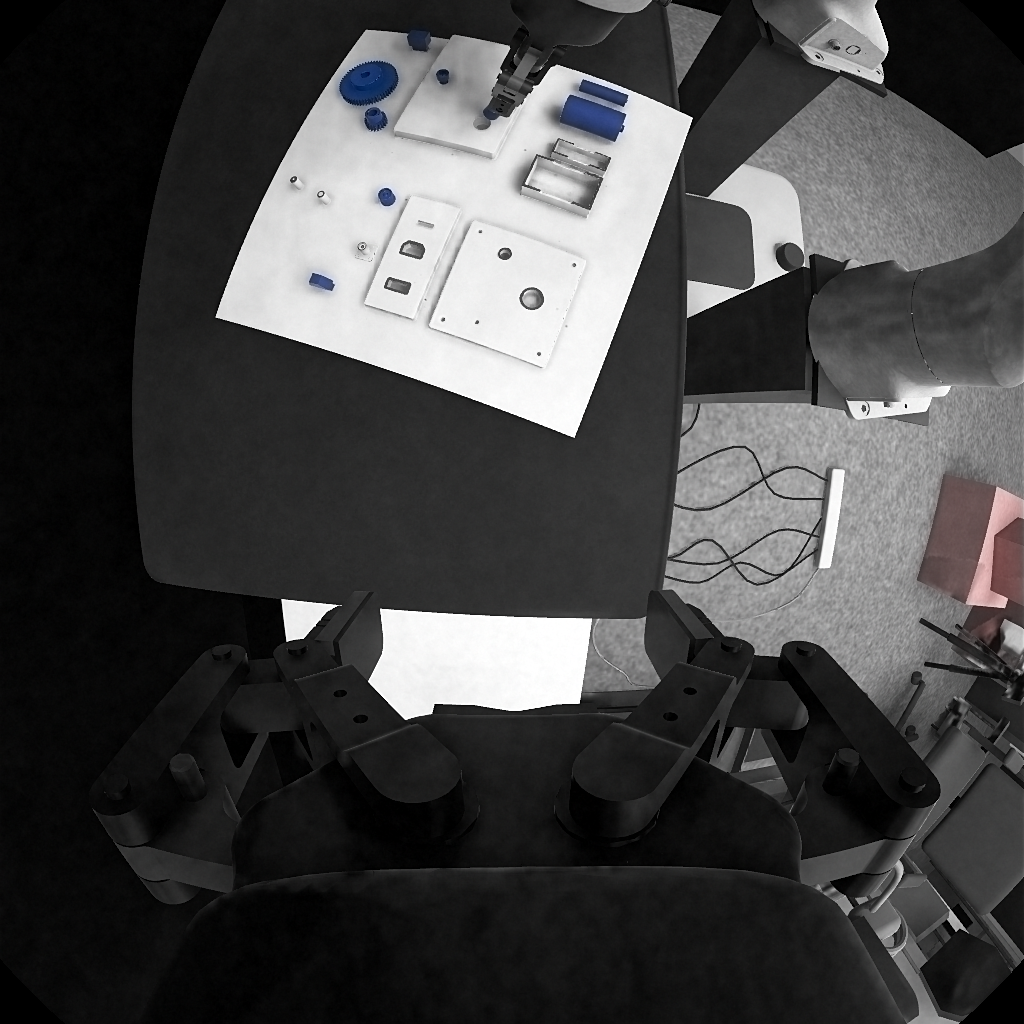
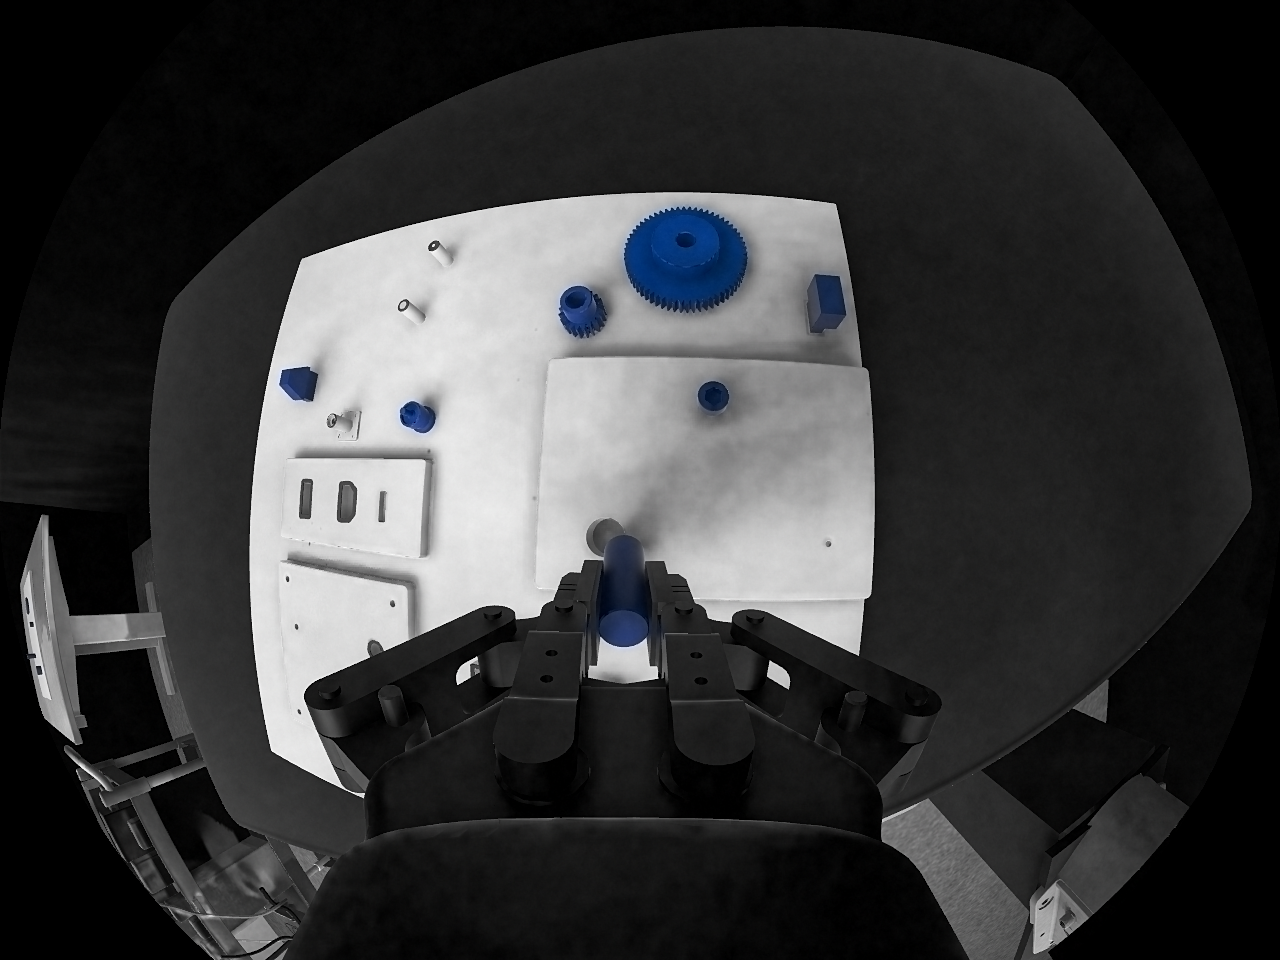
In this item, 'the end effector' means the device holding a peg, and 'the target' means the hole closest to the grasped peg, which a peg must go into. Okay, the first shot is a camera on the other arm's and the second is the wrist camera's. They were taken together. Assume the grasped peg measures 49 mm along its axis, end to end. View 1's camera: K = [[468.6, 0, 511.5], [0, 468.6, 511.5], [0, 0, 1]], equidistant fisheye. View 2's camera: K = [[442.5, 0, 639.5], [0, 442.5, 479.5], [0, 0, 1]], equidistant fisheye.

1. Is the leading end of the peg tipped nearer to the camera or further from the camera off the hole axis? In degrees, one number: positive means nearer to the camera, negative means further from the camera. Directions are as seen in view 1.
-3
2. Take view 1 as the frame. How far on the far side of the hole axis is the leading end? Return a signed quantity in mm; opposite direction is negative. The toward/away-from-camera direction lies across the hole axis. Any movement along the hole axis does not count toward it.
6.3
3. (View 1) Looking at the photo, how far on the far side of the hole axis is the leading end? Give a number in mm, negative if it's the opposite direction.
6.3
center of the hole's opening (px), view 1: (481, 123)
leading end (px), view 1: (490, 113)
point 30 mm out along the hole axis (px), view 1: (480, 106)
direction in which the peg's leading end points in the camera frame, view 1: [-0.48, -0.21, 0.85]
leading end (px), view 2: (624, 552)
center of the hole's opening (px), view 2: (605, 537)
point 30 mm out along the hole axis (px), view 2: (591, 539)
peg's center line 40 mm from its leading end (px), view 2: (623, 612)
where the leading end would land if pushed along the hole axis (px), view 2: (626, 551)
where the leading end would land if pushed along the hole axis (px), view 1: (490, 118)
